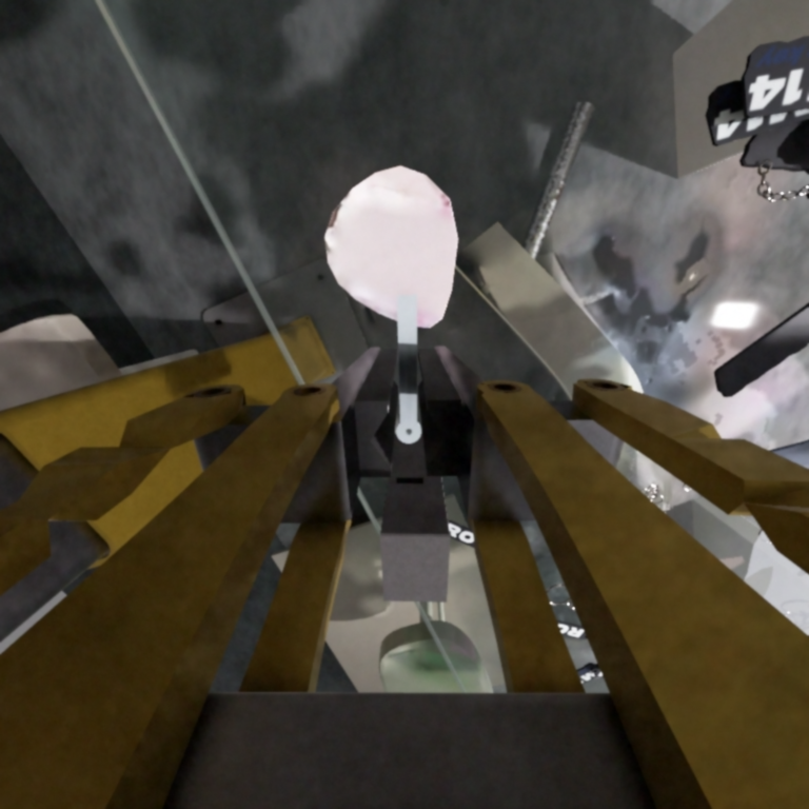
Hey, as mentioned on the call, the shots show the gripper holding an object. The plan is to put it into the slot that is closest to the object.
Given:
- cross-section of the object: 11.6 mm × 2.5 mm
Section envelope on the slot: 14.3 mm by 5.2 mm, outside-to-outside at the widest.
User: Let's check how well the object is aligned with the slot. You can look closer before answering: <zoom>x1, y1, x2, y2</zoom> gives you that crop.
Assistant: <zoom>310, 340, 520, 550</zoom>
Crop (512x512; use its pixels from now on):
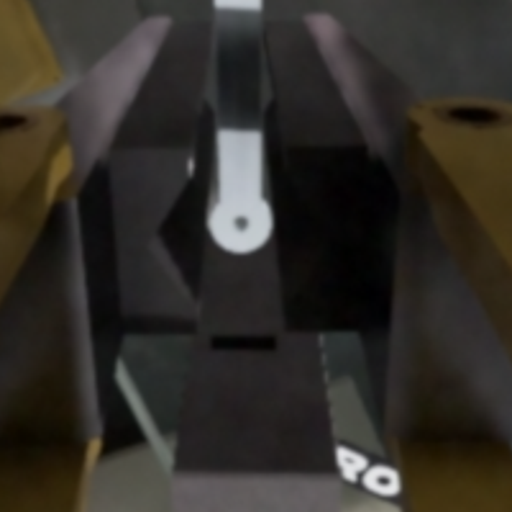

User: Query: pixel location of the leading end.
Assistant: [241, 249]

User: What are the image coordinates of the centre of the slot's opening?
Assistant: [243, 342]

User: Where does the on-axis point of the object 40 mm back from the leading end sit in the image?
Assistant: [238, 42]

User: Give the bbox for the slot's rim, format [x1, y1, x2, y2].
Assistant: [209, 335, 276, 350]

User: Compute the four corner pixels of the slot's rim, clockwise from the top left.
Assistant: [211, 335], [275, 335], [276, 350], [209, 349]

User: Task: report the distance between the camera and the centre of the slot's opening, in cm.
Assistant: 15.9 cm

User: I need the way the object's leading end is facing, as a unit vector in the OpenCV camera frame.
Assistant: [0.02, 0.97, 0.24]

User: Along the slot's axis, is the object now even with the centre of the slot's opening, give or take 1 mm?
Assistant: no

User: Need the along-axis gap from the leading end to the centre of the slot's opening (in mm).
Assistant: 26.2 mm

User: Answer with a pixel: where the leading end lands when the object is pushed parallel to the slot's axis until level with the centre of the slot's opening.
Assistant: [242, 361]

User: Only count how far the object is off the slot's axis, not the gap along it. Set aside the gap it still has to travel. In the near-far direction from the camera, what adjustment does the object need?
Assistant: Move it farther from the camera.

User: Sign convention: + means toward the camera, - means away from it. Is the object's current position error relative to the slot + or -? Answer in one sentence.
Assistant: The error is +.

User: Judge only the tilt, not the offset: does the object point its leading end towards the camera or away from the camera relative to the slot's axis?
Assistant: towards

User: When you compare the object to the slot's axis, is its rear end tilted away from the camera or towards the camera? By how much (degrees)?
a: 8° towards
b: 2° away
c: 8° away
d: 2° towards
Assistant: c
